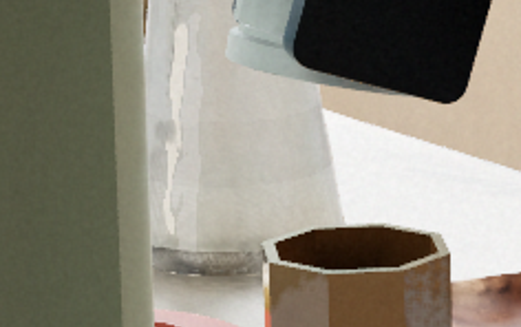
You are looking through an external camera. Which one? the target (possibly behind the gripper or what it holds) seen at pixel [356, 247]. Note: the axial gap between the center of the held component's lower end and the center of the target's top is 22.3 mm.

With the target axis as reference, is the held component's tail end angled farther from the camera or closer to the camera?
farther
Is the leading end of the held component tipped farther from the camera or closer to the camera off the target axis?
closer
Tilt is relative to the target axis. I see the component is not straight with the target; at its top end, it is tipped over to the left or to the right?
It is tipped to the right.
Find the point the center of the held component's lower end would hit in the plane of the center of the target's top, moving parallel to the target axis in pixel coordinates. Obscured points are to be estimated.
(348, 251)
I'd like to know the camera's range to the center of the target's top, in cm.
45.2 cm
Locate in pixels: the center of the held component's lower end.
(344, 76)
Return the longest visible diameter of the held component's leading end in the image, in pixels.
241 px
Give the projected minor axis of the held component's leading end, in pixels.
25 px
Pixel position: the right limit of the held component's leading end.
(463, 95)
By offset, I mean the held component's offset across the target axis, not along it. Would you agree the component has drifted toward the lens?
Yes
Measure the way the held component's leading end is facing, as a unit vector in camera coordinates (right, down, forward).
[-0.16, 0.98, 0.15]
